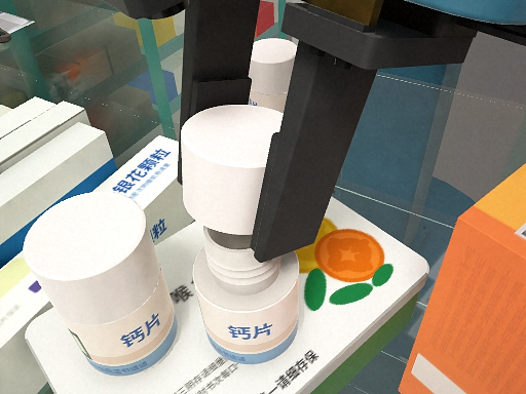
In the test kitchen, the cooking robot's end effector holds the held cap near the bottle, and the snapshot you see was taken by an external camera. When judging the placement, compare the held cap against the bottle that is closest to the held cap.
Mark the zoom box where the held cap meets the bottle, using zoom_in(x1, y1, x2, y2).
zoom_in(140, 140, 320, 320)
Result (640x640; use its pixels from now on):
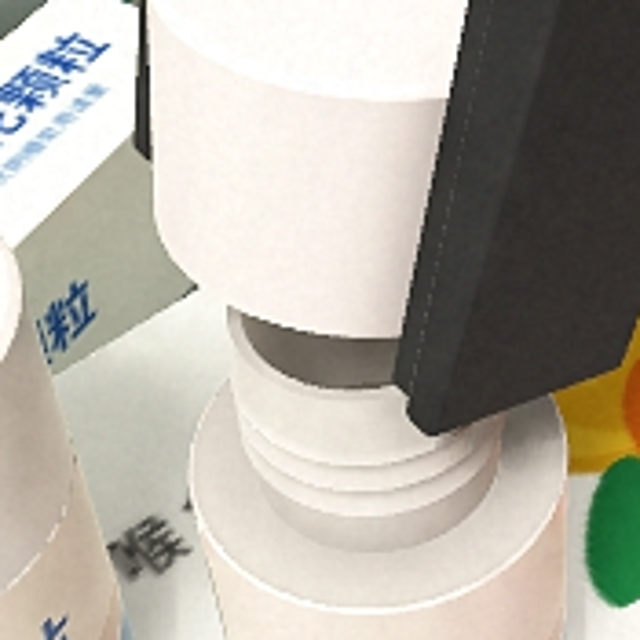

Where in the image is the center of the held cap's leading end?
(361, 206)

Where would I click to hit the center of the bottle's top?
(361, 297)

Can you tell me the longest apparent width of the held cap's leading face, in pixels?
410

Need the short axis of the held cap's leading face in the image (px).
242

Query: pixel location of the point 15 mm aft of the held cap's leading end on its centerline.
(368, 78)

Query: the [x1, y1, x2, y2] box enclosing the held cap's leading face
[154, 96, 564, 340]

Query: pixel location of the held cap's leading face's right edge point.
(561, 205)

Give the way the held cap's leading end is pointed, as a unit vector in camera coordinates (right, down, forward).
[-0.07, 0.80, 0.59]

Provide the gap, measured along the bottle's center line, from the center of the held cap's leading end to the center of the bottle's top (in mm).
3.8

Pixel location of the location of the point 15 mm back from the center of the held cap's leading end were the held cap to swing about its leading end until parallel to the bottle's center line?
(349, 89)

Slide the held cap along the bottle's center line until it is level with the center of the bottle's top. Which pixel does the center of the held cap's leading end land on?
(364, 233)

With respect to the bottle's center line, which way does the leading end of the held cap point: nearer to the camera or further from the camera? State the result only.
nearer

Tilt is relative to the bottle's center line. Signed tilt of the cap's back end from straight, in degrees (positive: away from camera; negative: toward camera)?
+6°

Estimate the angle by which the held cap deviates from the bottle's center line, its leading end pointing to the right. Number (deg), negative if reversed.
-7

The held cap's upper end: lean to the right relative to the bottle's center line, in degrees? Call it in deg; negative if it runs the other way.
7

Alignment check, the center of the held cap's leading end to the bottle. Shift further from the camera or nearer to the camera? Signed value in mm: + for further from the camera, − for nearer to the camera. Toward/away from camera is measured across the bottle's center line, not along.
-8.9
